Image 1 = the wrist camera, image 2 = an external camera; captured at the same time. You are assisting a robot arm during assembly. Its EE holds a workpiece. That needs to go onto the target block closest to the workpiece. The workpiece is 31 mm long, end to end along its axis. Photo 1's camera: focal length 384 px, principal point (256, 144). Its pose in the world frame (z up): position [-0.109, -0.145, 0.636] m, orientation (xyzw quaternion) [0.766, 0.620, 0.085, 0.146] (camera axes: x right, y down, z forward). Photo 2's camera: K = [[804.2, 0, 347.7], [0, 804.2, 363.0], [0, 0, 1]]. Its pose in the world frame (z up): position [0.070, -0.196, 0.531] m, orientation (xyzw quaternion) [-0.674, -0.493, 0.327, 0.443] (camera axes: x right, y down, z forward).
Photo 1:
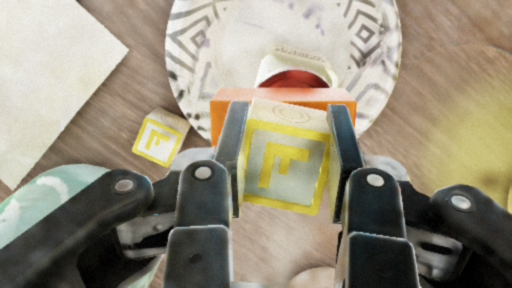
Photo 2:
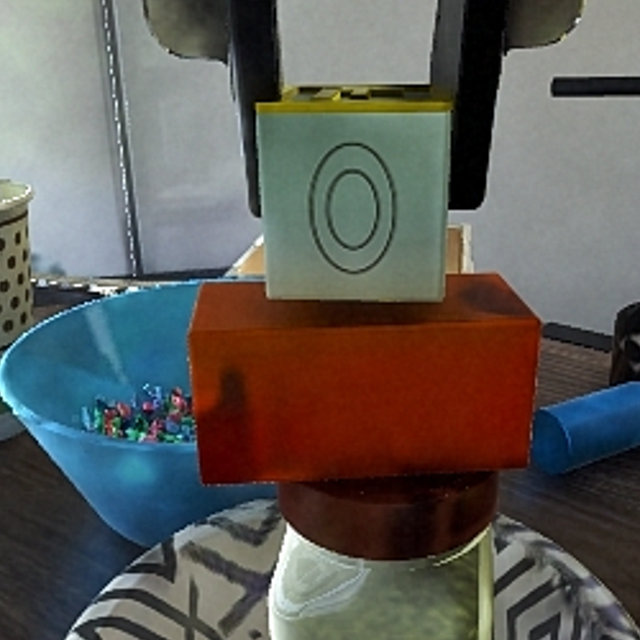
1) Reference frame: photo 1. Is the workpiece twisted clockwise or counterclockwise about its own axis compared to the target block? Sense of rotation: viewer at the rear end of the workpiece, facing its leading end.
clockwise
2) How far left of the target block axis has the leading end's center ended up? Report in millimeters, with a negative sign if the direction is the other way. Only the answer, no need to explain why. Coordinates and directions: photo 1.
-0.3
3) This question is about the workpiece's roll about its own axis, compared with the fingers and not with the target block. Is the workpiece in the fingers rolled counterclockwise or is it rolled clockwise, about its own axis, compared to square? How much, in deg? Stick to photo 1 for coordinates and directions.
9.6° clockwise
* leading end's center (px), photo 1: (282, 138)
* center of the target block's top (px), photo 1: (281, 135)
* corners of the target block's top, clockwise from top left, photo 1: (208, 100), (357, 101), (352, 168), (211, 166)
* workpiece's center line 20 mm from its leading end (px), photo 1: (282, 156)
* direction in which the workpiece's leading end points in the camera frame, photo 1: [0.06, -0.34, 0.94]
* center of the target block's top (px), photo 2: (359, 298)
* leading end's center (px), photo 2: (360, 274)
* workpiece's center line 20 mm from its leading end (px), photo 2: (359, 160)
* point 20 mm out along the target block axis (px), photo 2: (359, 187)
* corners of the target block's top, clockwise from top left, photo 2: (198, 280), (499, 270), (545, 319), (185, 333)
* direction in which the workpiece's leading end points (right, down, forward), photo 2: [0.02, 0.92, 0.40]
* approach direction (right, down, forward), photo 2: [0.01, 0.92, 0.39]
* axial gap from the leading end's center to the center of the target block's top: 4.4 mm
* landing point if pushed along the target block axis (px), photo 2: (360, 298)
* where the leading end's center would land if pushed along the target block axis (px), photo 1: (282, 134)
